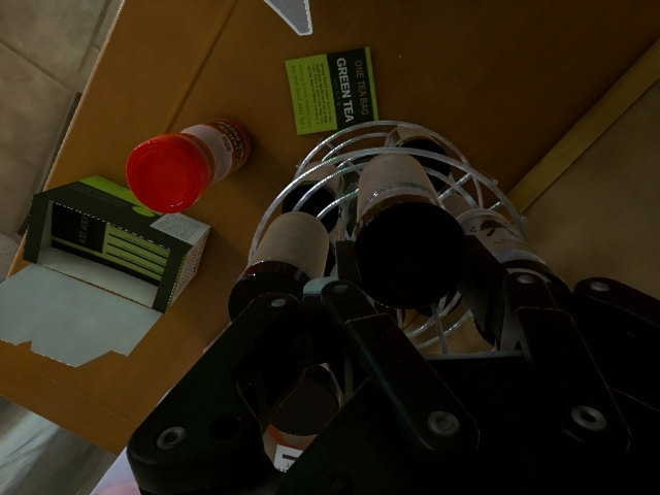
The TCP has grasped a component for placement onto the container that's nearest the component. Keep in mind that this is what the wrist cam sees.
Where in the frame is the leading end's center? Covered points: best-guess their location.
(404, 247)
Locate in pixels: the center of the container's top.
(401, 227)
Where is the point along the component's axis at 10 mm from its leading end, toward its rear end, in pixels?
(409, 256)
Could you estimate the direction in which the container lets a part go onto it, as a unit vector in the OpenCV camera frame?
[0.08, -0.41, 0.91]
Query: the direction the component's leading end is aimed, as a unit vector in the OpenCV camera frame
[-0.02, -0.36, 0.93]
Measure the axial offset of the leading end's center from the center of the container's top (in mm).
28.3 mm
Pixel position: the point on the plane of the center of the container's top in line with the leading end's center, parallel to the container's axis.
(399, 222)
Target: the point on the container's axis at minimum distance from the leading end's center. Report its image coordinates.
(407, 252)
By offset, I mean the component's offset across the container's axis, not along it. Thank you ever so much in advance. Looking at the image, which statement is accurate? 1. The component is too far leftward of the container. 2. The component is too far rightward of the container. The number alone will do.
1
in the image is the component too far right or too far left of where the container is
too far left
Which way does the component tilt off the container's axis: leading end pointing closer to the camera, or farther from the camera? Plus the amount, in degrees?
Farther, 2 deg
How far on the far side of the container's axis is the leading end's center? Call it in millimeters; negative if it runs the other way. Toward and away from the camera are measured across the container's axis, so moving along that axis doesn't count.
-2.6
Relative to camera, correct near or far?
Far
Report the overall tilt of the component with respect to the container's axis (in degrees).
7 deg
